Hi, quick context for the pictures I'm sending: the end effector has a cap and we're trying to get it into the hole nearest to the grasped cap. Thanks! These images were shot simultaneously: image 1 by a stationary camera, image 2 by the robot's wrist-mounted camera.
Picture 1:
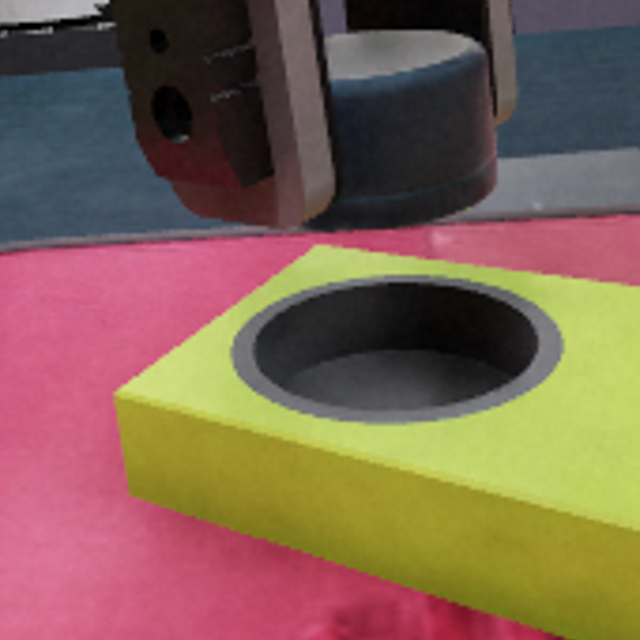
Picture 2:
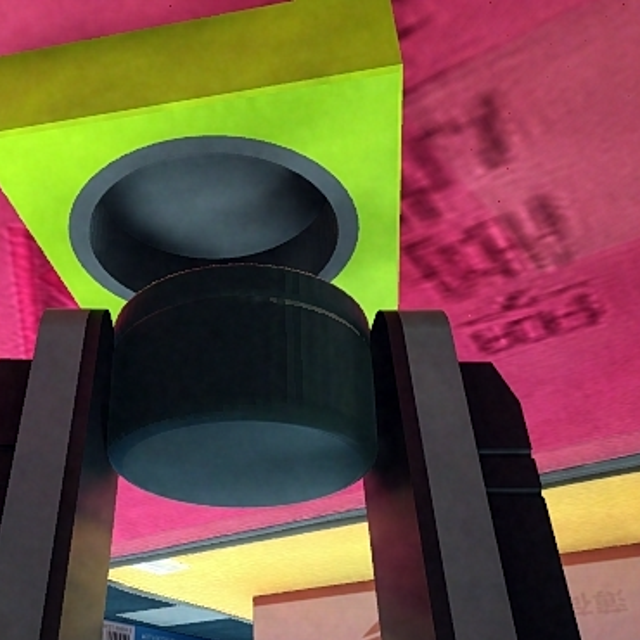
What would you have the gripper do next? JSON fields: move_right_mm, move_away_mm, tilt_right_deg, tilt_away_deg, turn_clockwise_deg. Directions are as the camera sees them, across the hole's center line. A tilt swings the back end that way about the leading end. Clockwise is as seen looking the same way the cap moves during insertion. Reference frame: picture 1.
{"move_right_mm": 1.4, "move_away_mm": -5.6, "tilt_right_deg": 1, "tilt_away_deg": 0, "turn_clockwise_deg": 0}
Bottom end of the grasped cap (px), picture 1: [369, 188]
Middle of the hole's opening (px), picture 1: [391, 338]
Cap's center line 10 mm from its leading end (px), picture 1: [362, 112]
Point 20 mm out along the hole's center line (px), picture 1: [380, 190]
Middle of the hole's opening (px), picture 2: [213, 243]
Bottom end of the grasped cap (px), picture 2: [240, 337]
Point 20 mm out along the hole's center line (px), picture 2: [213, 364]
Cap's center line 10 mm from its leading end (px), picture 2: [241, 409]
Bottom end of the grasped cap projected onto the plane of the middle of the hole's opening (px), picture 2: [238, 222]
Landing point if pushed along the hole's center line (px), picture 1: [379, 320]
